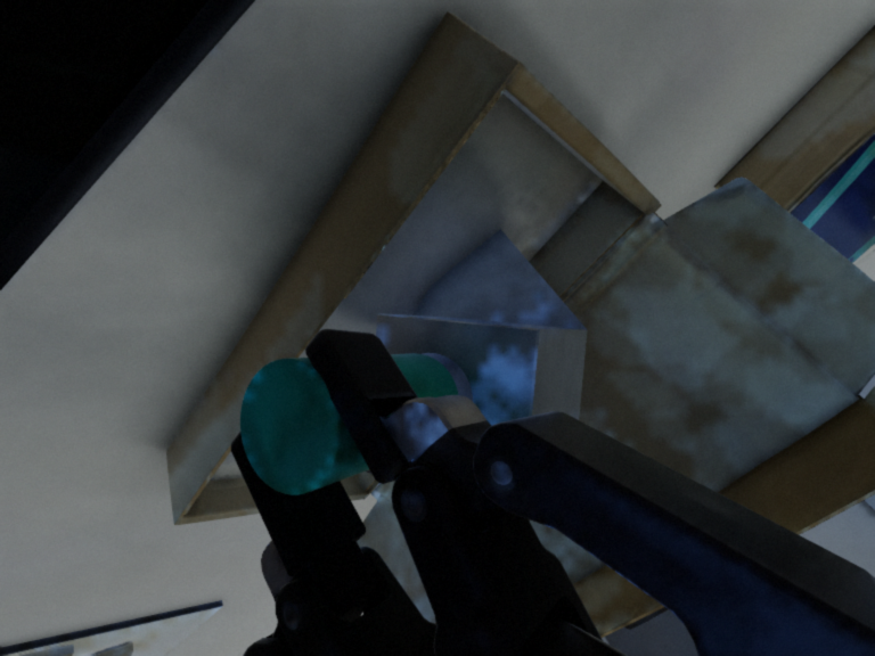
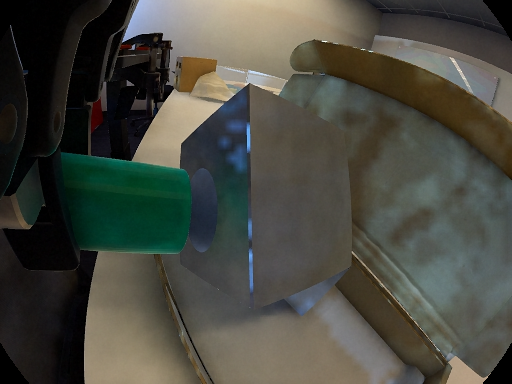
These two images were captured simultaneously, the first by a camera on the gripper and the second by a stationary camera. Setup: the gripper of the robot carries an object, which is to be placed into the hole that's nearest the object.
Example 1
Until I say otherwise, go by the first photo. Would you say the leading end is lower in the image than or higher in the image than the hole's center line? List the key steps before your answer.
Leading end at [417, 399], hole at [431, 398]
Gap along the axis ≈ 8.1 mm
Pushed straight in, it lands at [430, 396]
Its miss has a component of 2.0 px toward the top of the picture
Scale that way ≈ 2.86 px/mm
Offset = 2.0 / 2.86 = 0.7 mm
=> higher
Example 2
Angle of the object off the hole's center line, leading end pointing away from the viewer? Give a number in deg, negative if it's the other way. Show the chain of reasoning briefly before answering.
Leading end at [417, 399]
50 mm back along its center line: [314, 421]
If it were straight, that would be at [305, 423]
The difference has a component of 9.2 px toward the viewer
At about 2.84 px/mm, that's 9.2 / 2.84 = 3.2 mm
Its rear end leans asin(3.2 / 50) = 4° that way, so its leading end points away from the viewer
=> 4
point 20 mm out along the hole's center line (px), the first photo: [398, 405]
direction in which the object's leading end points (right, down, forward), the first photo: [0.47, 0.02, 0.88]
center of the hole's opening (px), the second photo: [198, 210]
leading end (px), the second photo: [178, 211]
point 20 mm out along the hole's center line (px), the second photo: [147, 209]
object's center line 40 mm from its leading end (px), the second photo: [72, 200]
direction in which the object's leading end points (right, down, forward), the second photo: [0.80, 0.11, 0.59]
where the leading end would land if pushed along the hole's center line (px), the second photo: [198, 211]
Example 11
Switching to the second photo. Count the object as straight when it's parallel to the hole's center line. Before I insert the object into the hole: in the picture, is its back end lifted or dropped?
Lifted
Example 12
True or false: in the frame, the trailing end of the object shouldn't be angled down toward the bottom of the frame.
False
